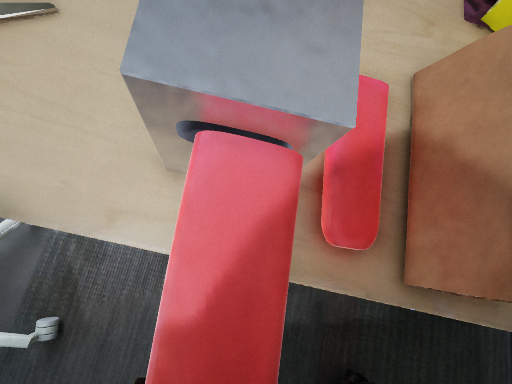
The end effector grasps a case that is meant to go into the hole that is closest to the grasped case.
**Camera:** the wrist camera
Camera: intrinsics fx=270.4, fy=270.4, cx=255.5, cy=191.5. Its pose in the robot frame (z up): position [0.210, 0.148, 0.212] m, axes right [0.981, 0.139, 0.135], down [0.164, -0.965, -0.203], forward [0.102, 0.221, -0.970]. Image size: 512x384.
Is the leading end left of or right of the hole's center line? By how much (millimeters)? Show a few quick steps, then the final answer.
Leading end at (249, 151), hole at (235, 141)
Gap along the axis ≈ 4.2 mm
Pushed straight in, it lands at (251, 141)
Its miss has a component of 15.8 px right
Scale that way ≈ 2.52 px/mm
Offset = 15.8 / 2.52 = 6.3 mm
So: right, 6.3 mm

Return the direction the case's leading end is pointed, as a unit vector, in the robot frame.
[0.01, 0.99, -0.13]

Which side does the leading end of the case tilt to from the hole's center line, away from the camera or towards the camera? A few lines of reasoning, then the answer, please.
If it were straight, the case would be seen about 69° from end-on
It's seen about 62° from end-on
Its rear end leans 69 - 62 = 7° towards the camera, so its leading end points away from the camera
So: away

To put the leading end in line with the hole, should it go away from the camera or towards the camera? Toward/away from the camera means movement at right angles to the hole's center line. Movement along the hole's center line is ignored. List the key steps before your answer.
Leading end at (249, 151), hole at (235, 141)
Gap along the axis ≈ 4.2 mm
Pushed straight in, it lands at (251, 141)
Its miss has a component of 2.8 px towards the camera
Scale that way ≈ 0.99 px/mm
Offset = 2.8 / 0.99 = 2.8 mm
So: away

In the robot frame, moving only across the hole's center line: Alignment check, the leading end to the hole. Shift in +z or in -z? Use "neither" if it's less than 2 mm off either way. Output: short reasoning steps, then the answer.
Move right ≈ -6.3 mm, along [1.00, 0.00, 0.03]
Move away from the camera ≈ 2.8 mm, along [0.03, 0.00, -1.00]
z: -6.3 × 0.03 + 2.8 × -1.0 = -3.0 mm
So: -z

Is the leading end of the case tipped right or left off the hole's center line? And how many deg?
0 degrees
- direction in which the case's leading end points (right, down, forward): [0.13, -0.93, 0.34]
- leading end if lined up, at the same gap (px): (233, 151)
